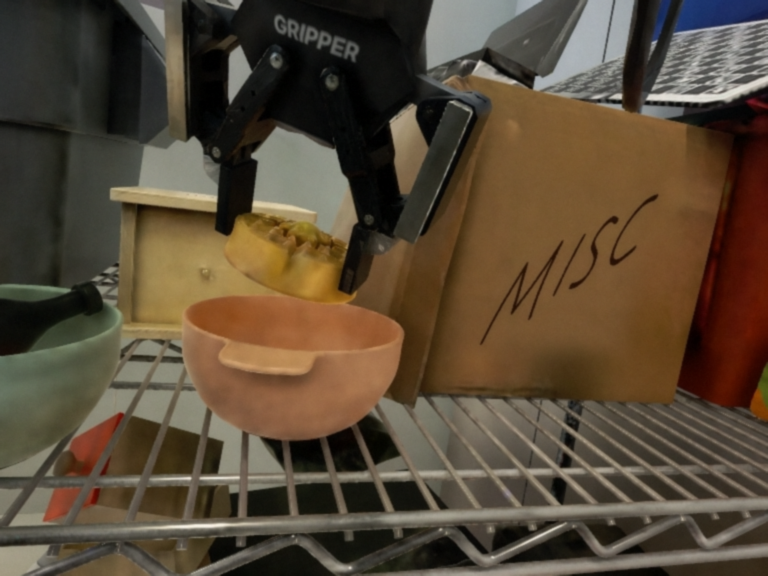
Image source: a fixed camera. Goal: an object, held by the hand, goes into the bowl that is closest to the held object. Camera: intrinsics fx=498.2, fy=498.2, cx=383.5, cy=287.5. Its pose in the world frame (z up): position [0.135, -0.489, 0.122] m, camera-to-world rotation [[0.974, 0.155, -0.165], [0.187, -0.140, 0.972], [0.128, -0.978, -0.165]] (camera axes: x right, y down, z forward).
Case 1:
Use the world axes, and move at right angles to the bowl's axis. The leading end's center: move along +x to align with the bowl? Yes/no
yes
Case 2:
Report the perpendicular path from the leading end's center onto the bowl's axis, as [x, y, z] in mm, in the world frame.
[6.0, 1.4, 0.0]
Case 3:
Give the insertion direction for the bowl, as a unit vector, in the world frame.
[0.00, 0.00, -1.00]
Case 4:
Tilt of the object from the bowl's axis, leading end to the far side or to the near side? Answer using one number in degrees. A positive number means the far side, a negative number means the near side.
+9
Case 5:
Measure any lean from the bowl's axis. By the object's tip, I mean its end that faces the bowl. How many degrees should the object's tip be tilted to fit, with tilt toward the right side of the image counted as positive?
13°
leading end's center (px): (290, 274)
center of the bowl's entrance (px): (297, 318)
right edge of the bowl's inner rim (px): (398, 326)
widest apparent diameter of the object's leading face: 136 px
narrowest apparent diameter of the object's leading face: 40 px
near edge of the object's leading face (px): (284, 297)
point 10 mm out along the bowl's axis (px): (299, 300)
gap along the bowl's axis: 24 mm
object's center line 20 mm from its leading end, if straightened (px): (294, 238)
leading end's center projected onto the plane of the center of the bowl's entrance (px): (286, 316)
